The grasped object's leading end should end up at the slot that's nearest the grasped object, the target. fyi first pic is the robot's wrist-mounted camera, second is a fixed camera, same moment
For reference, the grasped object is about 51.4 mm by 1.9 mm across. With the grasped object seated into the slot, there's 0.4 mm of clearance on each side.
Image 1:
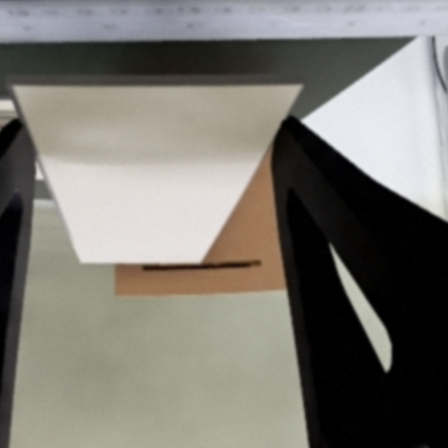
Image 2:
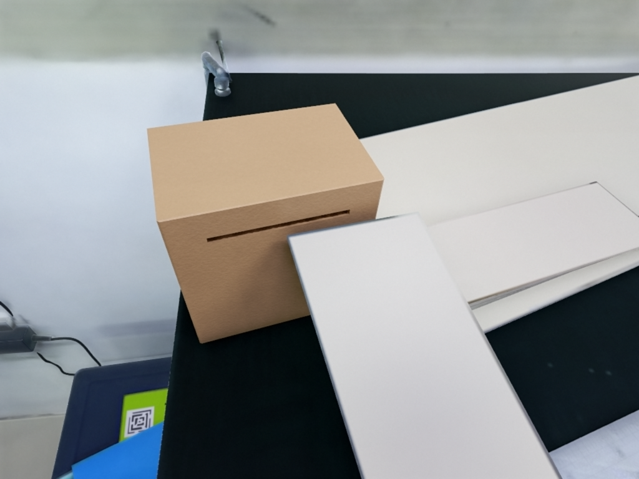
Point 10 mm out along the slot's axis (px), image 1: [204, 264]
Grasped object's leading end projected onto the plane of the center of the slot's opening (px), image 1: [141, 262]
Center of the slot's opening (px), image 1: [202, 265]
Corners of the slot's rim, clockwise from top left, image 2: [206, 238], [349, 209], [349, 214], [207, 243]
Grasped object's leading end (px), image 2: [354, 223]
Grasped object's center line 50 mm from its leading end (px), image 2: [409, 351]

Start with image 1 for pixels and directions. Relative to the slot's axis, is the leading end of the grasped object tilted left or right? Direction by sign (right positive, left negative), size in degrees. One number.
-1

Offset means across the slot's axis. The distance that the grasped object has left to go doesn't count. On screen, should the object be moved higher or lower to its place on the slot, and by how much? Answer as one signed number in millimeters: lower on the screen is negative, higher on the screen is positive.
-2 mm
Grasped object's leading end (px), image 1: [141, 261]
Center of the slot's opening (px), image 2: [281, 226]
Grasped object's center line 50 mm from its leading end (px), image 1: [143, 235]
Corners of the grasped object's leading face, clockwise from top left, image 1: [81, 258], [200, 258], [200, 262], [80, 263]

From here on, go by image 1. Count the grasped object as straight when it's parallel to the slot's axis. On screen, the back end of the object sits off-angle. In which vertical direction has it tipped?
Up

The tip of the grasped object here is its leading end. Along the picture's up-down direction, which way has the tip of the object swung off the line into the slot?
Downward
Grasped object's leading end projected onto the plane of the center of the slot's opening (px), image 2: [350, 215]

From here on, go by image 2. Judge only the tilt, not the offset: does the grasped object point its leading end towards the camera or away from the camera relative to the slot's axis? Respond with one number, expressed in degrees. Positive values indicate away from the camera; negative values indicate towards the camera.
-6
